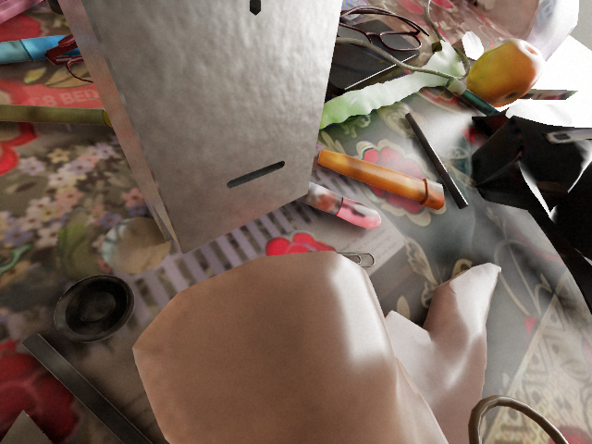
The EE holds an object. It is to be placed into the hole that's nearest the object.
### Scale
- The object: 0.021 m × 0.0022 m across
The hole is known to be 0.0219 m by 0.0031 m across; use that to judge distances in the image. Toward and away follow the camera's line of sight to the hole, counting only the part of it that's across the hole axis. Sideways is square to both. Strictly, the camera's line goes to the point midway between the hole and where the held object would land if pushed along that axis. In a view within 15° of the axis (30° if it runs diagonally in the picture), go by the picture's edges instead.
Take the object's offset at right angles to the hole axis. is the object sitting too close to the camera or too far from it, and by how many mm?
too close to the camera, 8.3 mm
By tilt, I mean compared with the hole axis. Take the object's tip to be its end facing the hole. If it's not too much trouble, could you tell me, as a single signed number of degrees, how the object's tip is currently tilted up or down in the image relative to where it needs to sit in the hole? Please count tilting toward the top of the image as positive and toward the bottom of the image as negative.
-4°
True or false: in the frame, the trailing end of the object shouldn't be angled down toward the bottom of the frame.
False
